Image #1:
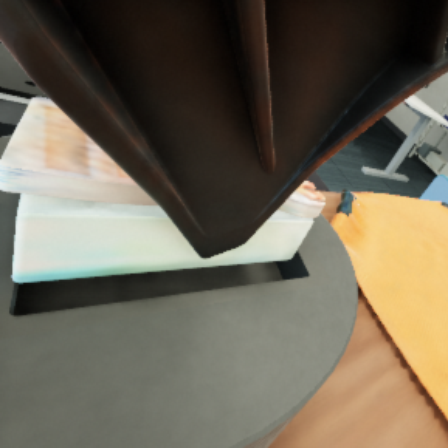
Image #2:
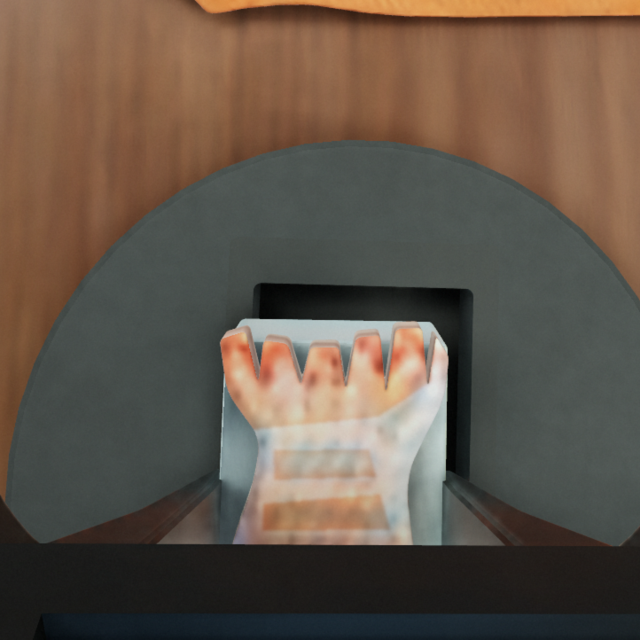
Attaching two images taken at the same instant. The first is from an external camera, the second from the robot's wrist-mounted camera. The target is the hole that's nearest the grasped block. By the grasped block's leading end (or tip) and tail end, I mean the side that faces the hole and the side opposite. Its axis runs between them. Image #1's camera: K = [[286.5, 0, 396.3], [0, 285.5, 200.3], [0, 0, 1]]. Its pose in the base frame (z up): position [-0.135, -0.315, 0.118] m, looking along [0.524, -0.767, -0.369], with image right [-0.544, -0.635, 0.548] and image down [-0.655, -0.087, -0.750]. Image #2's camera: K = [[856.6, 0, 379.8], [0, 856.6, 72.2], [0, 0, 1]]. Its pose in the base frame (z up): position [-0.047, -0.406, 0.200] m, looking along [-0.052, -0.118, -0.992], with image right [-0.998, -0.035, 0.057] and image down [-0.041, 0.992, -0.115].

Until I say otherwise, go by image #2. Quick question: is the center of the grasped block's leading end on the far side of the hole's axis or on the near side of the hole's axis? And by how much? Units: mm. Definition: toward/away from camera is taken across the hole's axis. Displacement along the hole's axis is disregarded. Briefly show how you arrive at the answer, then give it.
Image #2: leading end at (331, 506), hole at (357, 485)
Image #1: leading end at (182, 228), hole at (195, 240)
Let g be the gap along the axis, d the offset away from image #2's camera, and s the offset to the right in image #2
s ≈ -4.8 mm
In image #2 it looks 3.0 mm out along the axis: 0.33 g + 0.94 d + 0.04 s = 3.0
In image #1 it looks 3.0 mm out along the axis: 0.72 g - 0.32 d - 0.62 s = 3.0
Solving: g = 1.3 mm, d = 2.9 mm
=> 2.9 mm to the far side
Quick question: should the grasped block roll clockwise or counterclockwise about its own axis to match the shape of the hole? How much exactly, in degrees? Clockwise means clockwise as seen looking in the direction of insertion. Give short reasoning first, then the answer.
Across its leading end, its midline runs from (231, 505) to (430, 507)
Matched to the hole, that would run from (231, 504) to (430, 508)
So it's rolled about 1° counterclockwise
=> 1 deg clockwise
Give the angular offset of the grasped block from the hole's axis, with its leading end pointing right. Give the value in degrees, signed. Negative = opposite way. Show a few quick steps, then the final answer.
Leading end at (331, 506)
10 mm back along its center line: (331, 528)
If it were straight, that would be at (331, 528)
The difference has a component of 0.4 px left
At about 5.81 px/mm, that's 0.4 / 5.81 = 0.1 mm
Its tail end leans asin(0.1 / 10) = 1° that way, so its leading end points right
=> 1
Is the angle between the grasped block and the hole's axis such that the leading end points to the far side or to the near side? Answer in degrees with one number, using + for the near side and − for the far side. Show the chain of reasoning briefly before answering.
Leading end at (331, 506)
10 mm back along its center line: (331, 528)
If it were straight, that would be at (331, 528)
The difference has a component of 0.0 px to the far side
At about 6.1 px/mm, that's 0.0 / 6.1 = 0.0 mm
Its tail end leans asin(0.0 / 10) = 0° that way
=> 0
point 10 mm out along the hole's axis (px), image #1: (204, 219)
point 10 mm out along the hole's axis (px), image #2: (358, 506)
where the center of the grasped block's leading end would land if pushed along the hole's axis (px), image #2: (331, 503)
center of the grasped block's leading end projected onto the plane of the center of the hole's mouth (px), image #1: (181, 231)
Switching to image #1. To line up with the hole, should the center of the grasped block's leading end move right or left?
right
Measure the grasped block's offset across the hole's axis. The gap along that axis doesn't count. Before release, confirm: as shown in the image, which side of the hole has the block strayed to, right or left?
Left
